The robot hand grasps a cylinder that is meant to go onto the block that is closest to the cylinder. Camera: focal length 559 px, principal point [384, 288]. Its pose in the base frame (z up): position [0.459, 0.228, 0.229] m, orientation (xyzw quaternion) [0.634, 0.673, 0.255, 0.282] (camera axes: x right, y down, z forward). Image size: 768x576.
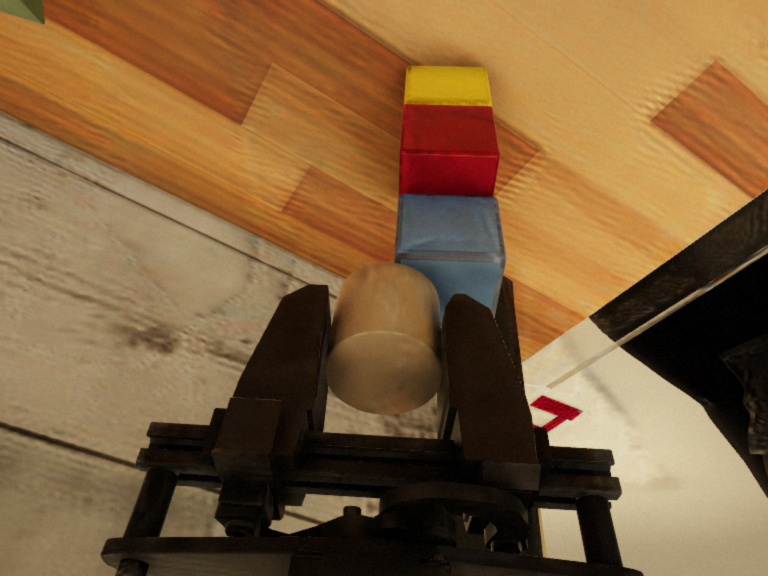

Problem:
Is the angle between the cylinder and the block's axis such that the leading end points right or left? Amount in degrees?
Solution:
left, 1°

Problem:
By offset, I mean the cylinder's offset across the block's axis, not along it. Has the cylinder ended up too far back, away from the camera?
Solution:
Yes

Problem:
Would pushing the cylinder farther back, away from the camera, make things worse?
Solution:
Yes

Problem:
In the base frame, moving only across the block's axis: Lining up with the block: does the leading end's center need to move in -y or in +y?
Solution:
+y

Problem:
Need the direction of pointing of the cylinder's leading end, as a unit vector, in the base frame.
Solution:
[0.13, 0.00, -0.99]

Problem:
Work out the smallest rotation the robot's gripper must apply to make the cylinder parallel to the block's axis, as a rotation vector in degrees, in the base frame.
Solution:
[0, 8, 0]

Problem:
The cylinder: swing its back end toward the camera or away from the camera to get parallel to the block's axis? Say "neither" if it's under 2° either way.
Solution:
away

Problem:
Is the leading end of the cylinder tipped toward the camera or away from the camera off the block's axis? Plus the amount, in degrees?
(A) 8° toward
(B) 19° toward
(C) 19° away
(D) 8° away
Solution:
D

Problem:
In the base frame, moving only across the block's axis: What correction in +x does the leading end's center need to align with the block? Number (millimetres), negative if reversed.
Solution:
-2.8

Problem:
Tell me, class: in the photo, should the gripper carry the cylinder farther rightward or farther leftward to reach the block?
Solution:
It should carry it farther rightward.

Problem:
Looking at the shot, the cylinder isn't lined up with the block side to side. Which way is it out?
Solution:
Left

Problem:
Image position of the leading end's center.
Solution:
[388, 303]

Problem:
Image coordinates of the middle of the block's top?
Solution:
[446, 294]

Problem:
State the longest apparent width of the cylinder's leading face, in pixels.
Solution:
102 px

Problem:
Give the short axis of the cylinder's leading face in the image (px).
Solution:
80 px

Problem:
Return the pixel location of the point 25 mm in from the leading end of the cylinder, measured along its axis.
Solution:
[383, 365]

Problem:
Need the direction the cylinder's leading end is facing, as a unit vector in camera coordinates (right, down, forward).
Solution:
[0.05, -0.60, 0.80]

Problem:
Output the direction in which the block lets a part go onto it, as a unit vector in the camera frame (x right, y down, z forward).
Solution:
[0.06, -0.70, 0.71]

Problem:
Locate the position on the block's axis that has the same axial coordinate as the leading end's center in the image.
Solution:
[446, 300]

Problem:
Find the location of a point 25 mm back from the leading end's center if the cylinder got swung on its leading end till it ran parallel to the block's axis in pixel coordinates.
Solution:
[383, 374]

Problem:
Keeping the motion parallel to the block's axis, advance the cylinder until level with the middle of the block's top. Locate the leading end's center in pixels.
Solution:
[388, 297]

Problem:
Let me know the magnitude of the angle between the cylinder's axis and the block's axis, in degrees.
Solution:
8°
